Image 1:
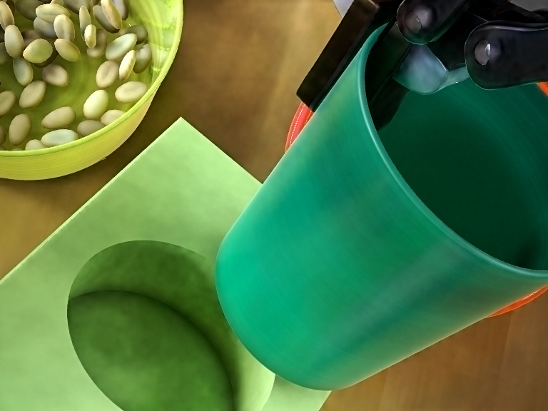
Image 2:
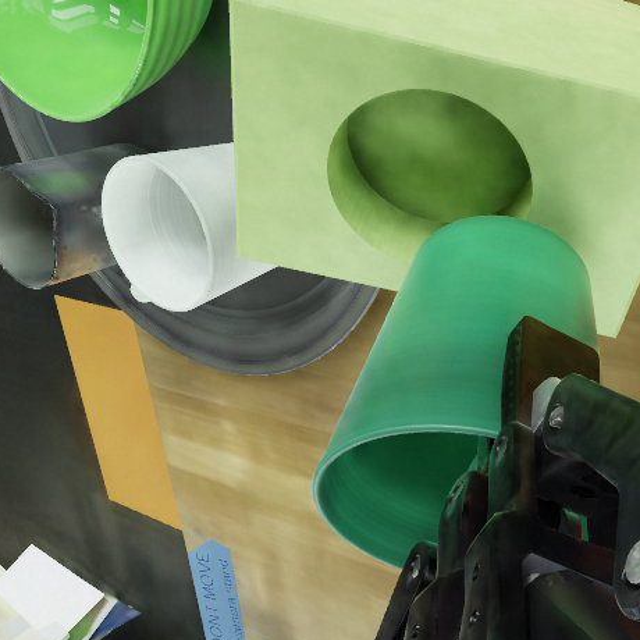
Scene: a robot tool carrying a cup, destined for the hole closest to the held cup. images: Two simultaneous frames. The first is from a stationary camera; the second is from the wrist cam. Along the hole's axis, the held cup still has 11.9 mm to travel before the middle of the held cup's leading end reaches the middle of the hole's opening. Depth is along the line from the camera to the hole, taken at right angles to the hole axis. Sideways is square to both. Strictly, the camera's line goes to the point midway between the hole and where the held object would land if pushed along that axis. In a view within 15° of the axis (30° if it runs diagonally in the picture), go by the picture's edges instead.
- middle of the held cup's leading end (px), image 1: [296, 303]
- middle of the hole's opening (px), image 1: [175, 333]
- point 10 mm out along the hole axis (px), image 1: [190, 314]
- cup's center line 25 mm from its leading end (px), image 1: [347, 259]
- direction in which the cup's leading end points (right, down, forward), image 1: [-0.54, 0.53, 0.66]
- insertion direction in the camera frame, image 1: [-0.47, 0.59, 0.66]
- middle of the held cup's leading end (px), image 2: [500, 281]
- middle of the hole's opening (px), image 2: [429, 186]
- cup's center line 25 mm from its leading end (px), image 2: [491, 341]
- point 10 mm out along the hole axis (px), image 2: [424, 204]
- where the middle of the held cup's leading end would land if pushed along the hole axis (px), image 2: [504, 258]
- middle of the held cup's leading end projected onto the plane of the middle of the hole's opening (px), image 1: [276, 325]

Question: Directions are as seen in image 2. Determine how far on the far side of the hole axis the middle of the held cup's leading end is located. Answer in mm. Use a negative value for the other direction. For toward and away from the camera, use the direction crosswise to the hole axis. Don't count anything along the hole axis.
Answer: 21.1

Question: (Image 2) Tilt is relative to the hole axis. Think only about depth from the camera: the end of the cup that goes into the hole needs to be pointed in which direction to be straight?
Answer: Away from the camera

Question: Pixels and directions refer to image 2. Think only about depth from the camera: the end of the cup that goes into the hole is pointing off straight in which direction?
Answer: Toward the camera
